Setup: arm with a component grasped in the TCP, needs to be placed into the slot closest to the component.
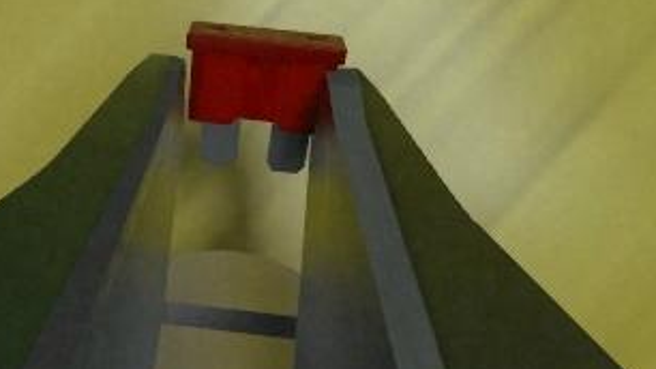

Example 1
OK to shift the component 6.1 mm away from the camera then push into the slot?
Not yet. That move goes the wrong way. Swing the component's rear end 5° away from the camera, pivoting on its leading end. Move the component 6.1 mm toward the camera. Then guide it straight in.

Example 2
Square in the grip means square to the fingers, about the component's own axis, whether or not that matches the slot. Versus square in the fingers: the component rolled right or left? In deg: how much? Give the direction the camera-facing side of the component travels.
0°
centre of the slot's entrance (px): [231, 320]
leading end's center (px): [250, 167]
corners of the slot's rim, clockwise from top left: [165, 301], [299, 317], [301, 340], [160, 323]
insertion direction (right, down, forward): [-0.09, 0.93, 0.36]
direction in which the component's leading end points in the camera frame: [-0.08, 0.89, 0.44]

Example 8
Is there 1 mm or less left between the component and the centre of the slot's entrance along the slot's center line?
no
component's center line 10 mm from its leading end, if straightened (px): [258, 100]
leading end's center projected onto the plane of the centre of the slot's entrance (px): [235, 291]
